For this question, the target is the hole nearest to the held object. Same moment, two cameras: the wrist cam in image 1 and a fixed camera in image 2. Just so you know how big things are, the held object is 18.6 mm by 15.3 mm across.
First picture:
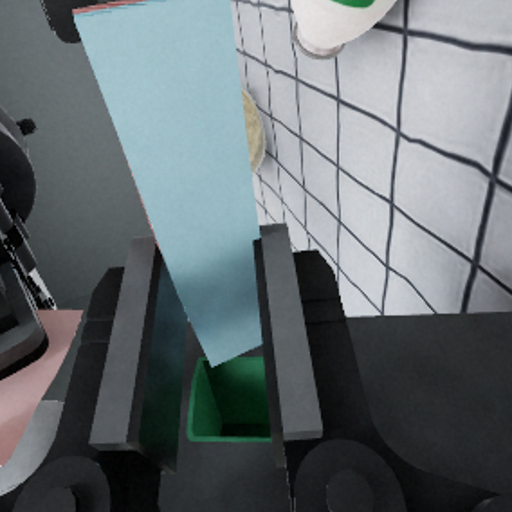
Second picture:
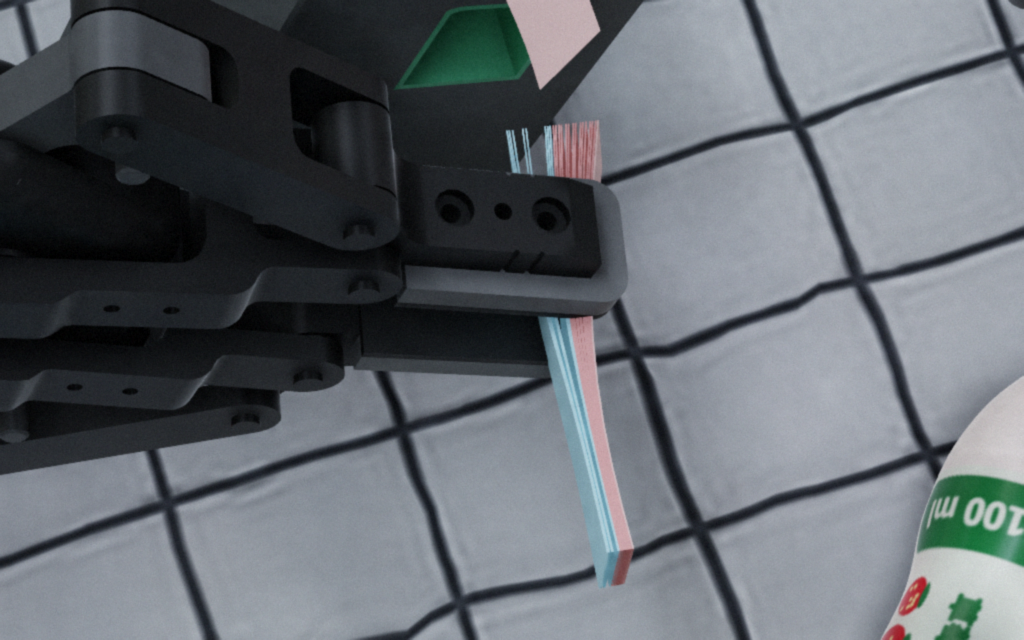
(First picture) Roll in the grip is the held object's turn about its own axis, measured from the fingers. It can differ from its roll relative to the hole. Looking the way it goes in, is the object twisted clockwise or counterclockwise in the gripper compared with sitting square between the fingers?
It's twisted counterclockwise in the gripper.

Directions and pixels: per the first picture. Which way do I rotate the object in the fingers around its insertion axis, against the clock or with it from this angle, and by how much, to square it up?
With the clock, 22°

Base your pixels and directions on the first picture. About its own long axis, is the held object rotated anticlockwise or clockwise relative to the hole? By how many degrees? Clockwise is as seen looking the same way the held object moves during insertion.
anticlockwise, 26 degrees

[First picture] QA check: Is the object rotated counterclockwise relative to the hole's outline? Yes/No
Yes

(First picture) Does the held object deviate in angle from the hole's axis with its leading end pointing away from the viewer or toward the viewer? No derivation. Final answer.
away

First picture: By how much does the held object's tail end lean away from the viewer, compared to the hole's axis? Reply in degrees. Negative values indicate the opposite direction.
-9

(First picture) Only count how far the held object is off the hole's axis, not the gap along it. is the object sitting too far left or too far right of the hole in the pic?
too far right

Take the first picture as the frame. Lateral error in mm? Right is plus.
2.0 mm

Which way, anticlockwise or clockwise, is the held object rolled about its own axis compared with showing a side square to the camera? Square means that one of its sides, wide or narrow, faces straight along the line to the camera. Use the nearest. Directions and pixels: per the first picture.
anticlockwise

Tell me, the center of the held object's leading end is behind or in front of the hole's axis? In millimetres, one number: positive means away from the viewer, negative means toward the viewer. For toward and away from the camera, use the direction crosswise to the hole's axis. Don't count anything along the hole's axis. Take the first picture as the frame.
+6.9

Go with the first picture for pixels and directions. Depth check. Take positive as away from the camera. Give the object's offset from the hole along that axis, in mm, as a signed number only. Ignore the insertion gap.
+6.9
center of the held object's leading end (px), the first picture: (230, 326)
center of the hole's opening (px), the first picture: (239, 395)
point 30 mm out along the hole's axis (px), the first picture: (221, 325)
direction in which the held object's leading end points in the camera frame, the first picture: [0.11, 0.67, 0.73]
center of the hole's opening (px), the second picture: (484, 45)
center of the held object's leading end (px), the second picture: (554, 146)
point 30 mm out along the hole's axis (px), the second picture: (533, 201)
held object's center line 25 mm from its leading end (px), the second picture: (573, 282)
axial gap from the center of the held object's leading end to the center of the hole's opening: 20.0 mm
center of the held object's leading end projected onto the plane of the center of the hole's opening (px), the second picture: (522, 44)
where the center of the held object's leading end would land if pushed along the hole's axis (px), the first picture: (240, 370)

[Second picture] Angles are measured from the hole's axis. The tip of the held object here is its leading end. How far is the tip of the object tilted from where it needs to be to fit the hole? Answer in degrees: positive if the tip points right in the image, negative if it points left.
+9°

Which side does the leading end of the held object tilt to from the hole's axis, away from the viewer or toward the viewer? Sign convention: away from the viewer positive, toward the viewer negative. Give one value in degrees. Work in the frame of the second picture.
+3
